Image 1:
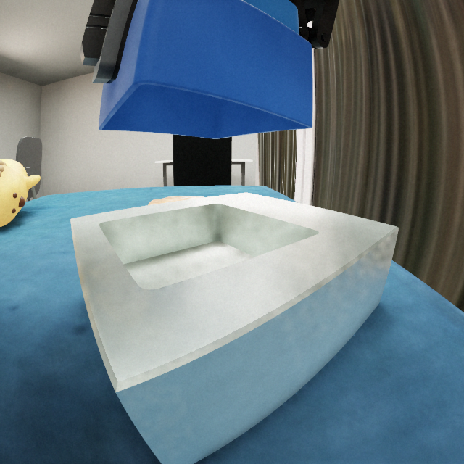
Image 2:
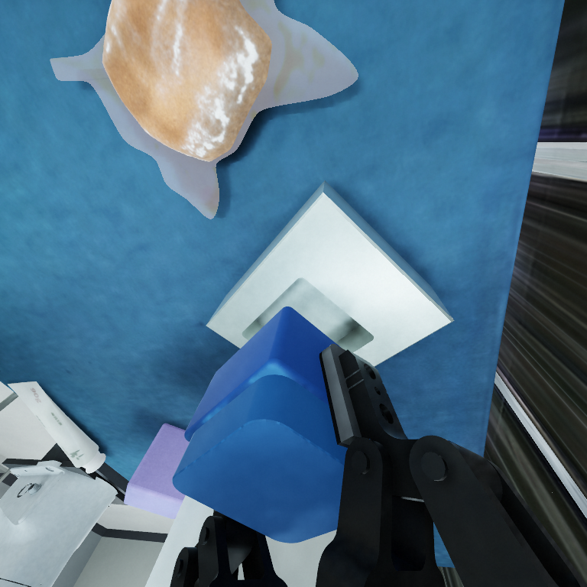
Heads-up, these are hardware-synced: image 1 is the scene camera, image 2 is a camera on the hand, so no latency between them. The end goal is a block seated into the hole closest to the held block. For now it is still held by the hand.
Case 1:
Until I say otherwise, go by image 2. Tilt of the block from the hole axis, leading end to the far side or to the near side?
Far side

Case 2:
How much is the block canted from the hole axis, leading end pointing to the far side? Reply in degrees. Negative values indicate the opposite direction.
5

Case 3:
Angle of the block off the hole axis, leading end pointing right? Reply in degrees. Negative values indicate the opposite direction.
-1

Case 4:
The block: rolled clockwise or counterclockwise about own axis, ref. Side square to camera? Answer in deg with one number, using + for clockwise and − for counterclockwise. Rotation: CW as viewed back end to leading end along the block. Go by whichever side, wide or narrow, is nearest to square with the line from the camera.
36

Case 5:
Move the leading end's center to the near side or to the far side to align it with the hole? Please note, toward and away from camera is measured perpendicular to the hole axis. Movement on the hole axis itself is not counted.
Far side

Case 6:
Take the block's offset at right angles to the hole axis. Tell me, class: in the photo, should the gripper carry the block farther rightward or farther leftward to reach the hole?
It should carry it farther rightward.

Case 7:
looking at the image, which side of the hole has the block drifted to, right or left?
left
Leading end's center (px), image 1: (194, 122)
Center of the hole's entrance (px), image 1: (198, 226)
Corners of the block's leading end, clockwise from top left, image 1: (136, 80), (316, 128), (215, 139), (97, 130)
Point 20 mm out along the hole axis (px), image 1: (196, 174)
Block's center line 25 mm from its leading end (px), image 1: (198, 64)
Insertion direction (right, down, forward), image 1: [-0.01, 0.95, 0.31]
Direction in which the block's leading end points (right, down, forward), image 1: [-0.05, 0.97, 0.23]
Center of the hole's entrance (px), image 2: (305, 336)
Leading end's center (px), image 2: (293, 376)
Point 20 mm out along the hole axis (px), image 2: (302, 357)
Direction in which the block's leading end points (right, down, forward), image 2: [0.10, -0.46, 0.88]
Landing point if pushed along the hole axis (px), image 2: (301, 329)
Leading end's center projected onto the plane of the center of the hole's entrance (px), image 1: (195, 222)

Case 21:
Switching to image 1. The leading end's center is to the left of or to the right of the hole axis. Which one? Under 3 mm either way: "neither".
neither

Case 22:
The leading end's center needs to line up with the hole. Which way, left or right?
Right

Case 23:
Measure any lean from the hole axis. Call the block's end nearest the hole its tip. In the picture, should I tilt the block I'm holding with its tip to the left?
No
